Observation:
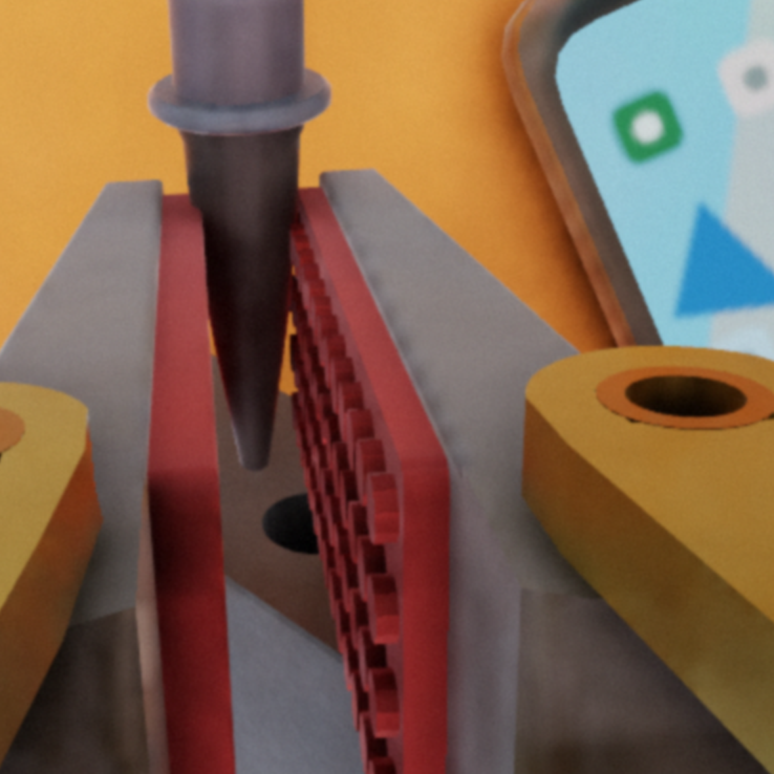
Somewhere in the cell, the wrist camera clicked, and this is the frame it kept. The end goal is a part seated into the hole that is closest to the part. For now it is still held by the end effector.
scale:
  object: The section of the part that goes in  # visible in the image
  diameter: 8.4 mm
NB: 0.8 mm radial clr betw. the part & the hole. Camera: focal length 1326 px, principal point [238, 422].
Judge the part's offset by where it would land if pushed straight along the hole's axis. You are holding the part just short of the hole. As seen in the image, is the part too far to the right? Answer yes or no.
No

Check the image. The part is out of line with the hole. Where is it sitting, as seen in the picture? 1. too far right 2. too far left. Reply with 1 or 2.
2

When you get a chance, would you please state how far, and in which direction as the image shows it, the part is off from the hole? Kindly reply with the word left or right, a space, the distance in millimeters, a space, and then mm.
left 5 mm

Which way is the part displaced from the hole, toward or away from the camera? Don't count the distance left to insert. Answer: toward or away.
toward

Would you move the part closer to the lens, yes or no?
No

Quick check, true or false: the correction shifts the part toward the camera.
False
